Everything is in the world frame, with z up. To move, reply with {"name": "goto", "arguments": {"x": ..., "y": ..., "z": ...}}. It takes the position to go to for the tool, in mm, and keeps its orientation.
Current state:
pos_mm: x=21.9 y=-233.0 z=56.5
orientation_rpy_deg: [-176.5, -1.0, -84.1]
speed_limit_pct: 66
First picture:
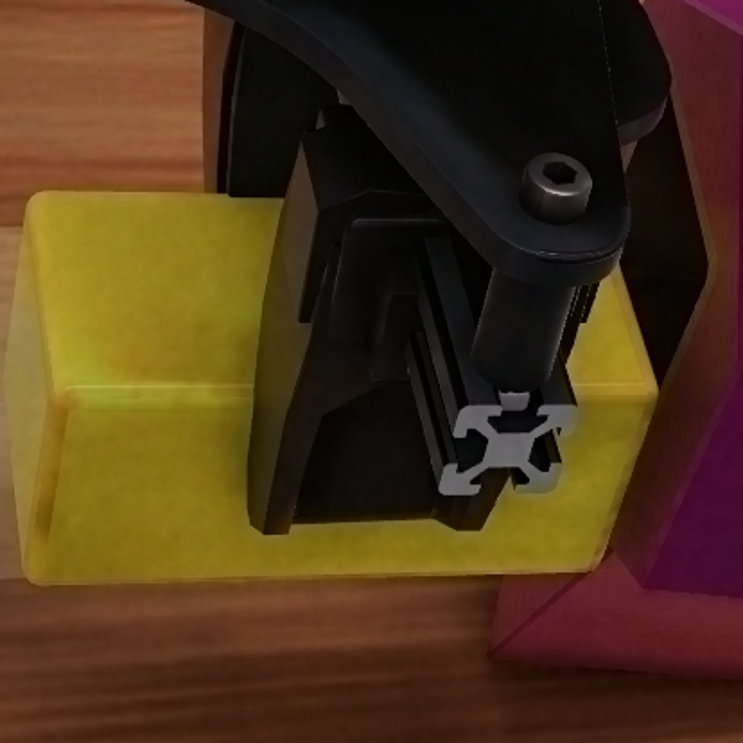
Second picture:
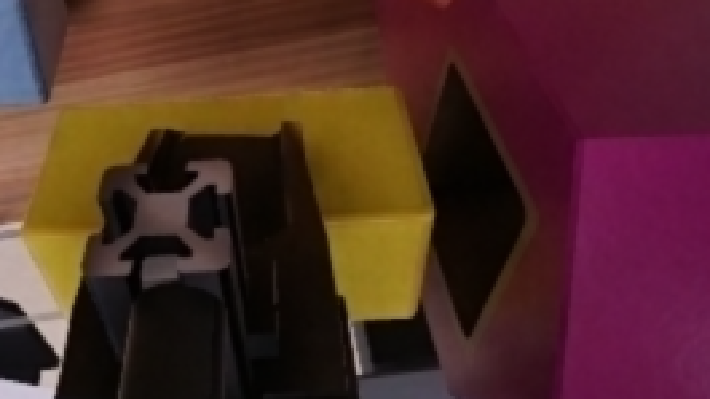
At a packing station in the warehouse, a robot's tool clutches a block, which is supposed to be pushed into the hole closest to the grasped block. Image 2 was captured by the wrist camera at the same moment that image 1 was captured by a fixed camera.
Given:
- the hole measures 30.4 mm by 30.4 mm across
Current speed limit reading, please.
66%
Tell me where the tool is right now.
x=21.9 y=-233.0 z=56.5
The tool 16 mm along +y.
{"name": "goto", "arguments": {"x": 21.9, "y": -217.0, "z": 56.5}}
